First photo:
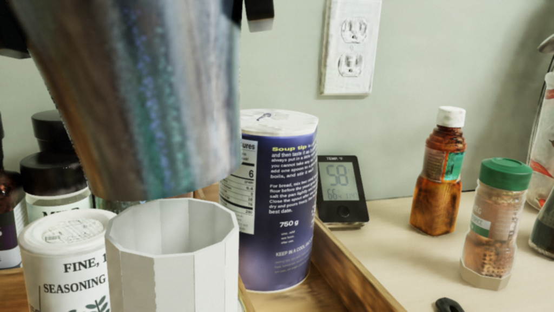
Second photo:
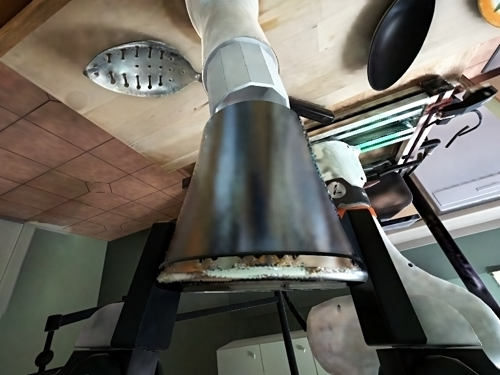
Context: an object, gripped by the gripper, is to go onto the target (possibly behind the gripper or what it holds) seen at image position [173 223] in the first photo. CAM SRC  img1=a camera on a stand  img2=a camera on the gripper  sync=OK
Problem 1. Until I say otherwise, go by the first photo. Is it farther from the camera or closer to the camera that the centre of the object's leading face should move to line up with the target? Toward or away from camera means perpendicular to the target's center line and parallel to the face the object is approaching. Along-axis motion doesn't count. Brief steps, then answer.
The first photo: leading end at (168, 168), target at (173, 223)
The second photo: leading end at (254, 142), target at (251, 119)
Let g be the gap along the axis, d the offset away from the first photo's camera, and s the offset to the right in the first photo
s ≈ -1.1 mm
In the first photo it looks 17.1 mm out along the axis: 0.9 g + 0.45 d = 17.1
In the second photo it looks 10.0 mm out along the axis: 0.68 g - 0.73 d - 0.08 s = 10.0
Solving: g = 17.6 mm, d = 2.8 mm
=> Closer
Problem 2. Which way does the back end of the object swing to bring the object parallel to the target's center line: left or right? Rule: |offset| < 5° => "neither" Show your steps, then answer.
Leading end at (168, 168)
30 mm back along its center line: (148, 73)
If it were straight, that would be at (165, 72)
The difference has a component of 16.6 px left
At about 3.54 px/mm, that's 16.6 / 3.54 = 4.7 mm
Its back end leans asin(4.7 / 30) = 9° that way, so its leading end points right
=> Right
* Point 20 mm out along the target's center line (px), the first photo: (172, 164)
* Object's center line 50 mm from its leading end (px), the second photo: (258, 253)
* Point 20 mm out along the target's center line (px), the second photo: (259, 149)
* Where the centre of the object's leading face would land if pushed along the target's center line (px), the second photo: (247, 116)
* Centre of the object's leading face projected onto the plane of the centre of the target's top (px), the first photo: (170, 219)
